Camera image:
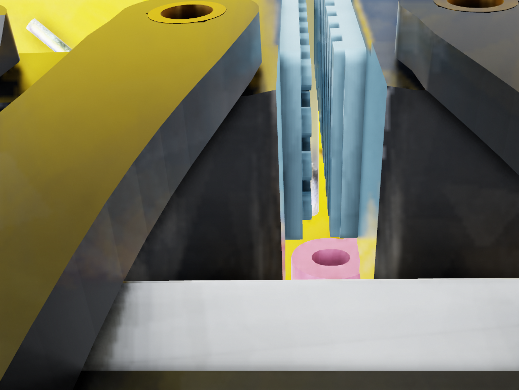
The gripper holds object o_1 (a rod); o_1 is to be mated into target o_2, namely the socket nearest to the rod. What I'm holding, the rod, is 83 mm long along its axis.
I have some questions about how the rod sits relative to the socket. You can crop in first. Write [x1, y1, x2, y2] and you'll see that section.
[210, 60, 440, 290]
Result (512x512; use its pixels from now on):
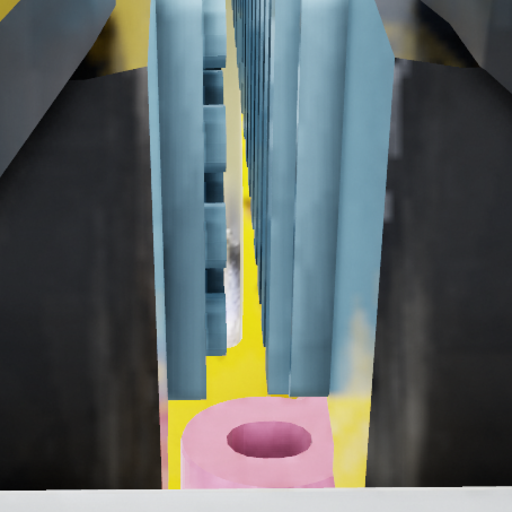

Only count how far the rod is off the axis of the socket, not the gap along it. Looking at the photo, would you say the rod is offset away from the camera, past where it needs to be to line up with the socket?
No

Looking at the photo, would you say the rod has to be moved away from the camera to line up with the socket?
Yes

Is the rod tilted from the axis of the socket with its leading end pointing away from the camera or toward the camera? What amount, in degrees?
7° away

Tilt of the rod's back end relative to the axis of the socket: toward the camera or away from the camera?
Toward

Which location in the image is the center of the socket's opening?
(269, 439)

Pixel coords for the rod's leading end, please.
(225, 340)

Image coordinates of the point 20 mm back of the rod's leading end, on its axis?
(227, 164)

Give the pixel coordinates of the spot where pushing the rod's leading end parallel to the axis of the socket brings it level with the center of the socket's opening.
(224, 454)

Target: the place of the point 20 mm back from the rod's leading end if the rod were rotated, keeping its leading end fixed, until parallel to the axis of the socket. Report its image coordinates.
(227, 153)
